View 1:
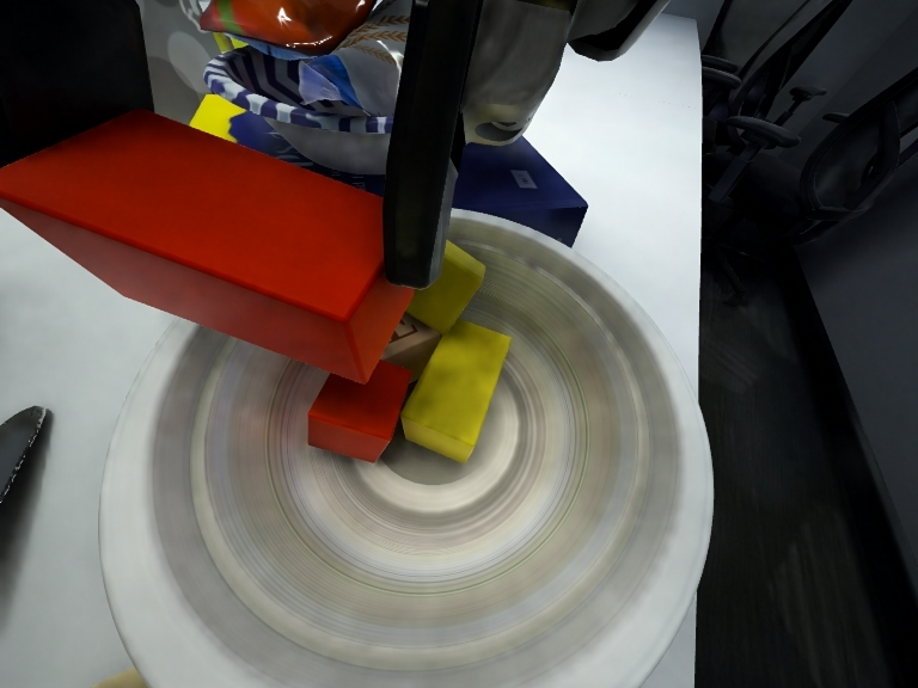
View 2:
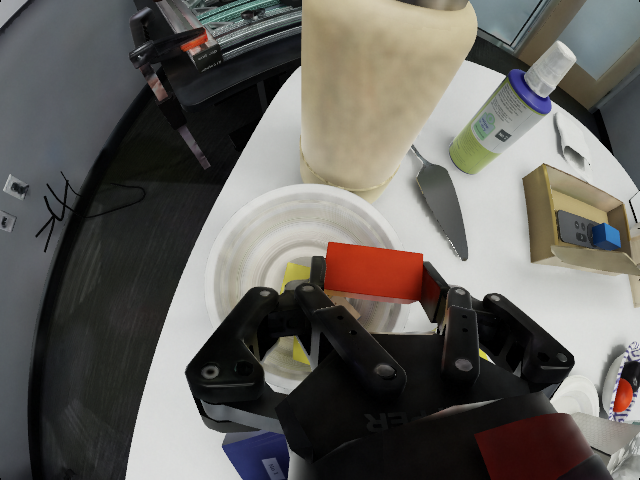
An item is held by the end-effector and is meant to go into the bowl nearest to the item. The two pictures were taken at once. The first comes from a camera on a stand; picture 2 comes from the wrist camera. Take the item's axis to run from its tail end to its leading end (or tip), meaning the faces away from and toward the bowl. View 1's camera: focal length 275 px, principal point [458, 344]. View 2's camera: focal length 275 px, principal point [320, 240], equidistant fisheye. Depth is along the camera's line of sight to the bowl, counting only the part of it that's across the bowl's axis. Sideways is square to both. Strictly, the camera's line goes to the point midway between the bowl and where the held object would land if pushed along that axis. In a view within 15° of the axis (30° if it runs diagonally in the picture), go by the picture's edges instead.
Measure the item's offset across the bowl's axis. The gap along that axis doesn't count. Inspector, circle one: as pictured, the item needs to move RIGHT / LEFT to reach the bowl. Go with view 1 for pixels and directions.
Right

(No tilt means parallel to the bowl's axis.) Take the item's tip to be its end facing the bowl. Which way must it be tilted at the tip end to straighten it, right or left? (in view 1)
right

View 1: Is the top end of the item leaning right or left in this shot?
Right.

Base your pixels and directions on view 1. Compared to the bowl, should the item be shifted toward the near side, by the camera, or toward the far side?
Toward the near side, 18.3 mm.

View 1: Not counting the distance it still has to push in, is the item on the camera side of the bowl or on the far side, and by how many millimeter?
On the far side, 18.3 mm.

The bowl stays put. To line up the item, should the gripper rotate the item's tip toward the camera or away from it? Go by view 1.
Rotate the tip 7° toward the camera.

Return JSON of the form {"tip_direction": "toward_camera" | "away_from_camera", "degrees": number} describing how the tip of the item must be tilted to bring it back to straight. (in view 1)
{"tip_direction": "toward_camera", "degrees": 7}

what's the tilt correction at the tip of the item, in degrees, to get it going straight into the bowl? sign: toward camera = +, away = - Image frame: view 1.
+7°
